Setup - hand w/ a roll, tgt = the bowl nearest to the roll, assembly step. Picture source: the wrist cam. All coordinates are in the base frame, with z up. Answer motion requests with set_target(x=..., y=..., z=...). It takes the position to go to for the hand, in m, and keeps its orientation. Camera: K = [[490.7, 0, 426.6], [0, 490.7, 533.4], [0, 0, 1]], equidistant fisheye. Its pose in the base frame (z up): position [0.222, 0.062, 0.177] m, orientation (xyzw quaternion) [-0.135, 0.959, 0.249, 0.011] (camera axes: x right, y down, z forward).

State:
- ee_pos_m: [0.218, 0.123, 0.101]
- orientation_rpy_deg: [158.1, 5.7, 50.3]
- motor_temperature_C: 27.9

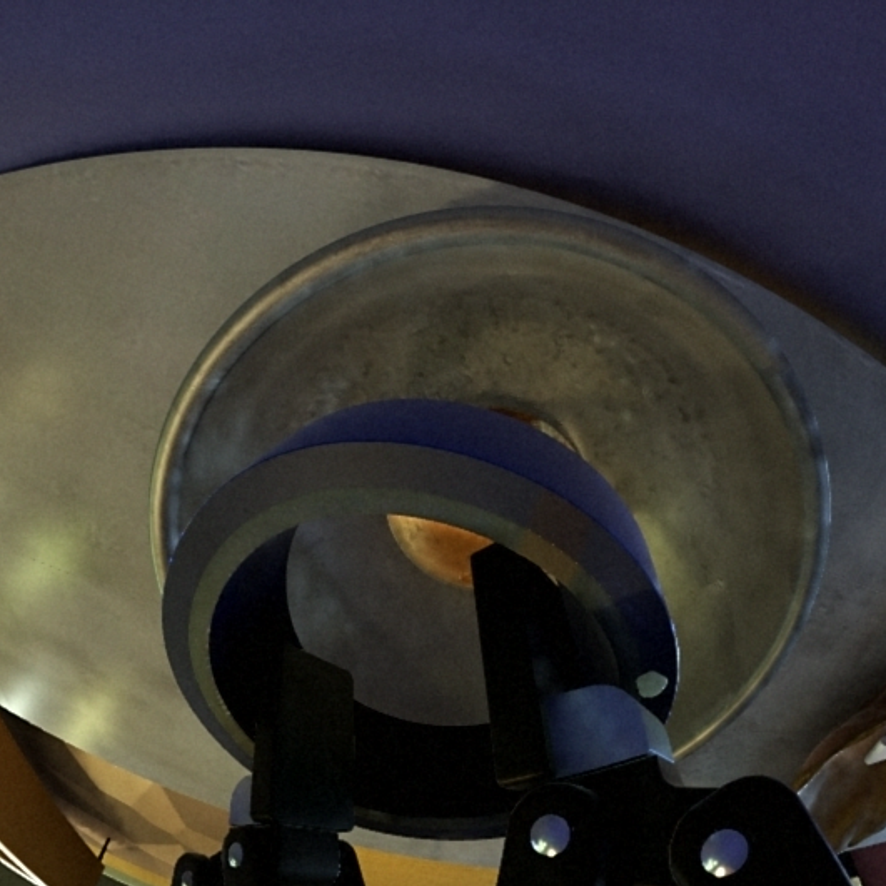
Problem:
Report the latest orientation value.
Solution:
[158.1, 5.7, 50.3]

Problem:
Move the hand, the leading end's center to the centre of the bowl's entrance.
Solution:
set_target(x=0.199, y=0.133, z=0.080)
